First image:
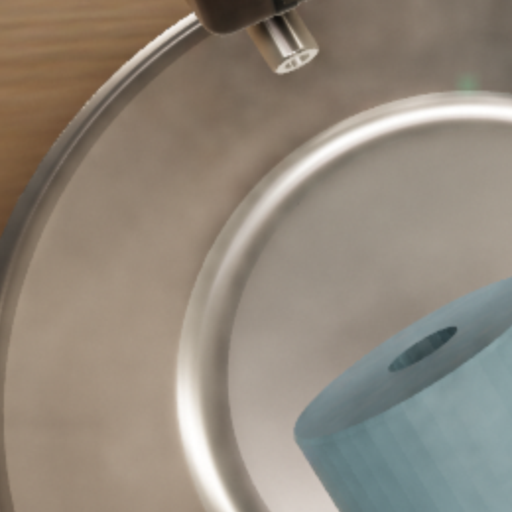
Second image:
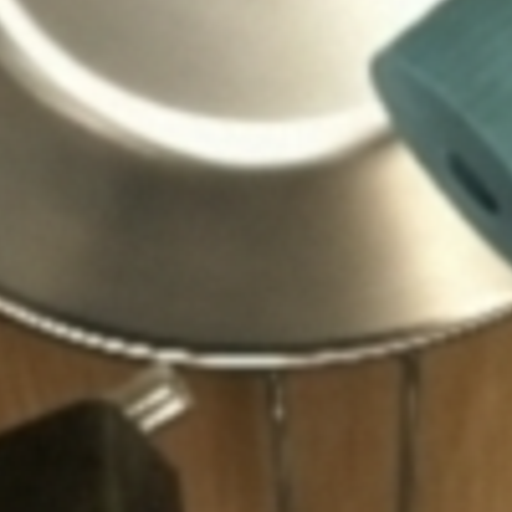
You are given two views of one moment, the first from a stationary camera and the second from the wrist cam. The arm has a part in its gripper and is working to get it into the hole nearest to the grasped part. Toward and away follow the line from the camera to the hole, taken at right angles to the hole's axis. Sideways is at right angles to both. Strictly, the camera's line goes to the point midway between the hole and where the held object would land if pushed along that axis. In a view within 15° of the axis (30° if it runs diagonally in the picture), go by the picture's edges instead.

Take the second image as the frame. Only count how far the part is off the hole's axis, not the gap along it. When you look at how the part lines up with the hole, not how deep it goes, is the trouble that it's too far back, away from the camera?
No

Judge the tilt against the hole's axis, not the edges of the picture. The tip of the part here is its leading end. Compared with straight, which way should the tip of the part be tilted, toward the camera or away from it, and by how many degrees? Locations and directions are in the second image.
Away from the camera, 7°

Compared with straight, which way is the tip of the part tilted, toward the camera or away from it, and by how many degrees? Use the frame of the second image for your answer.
Toward the camera, 7°

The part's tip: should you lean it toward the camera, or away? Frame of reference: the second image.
away

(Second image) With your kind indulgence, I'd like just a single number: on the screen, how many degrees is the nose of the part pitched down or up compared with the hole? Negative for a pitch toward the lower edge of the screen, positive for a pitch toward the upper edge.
-6°

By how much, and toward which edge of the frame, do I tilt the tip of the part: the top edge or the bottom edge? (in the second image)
6° toward the top edge

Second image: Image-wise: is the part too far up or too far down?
Too far up

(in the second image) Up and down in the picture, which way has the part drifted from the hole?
Up
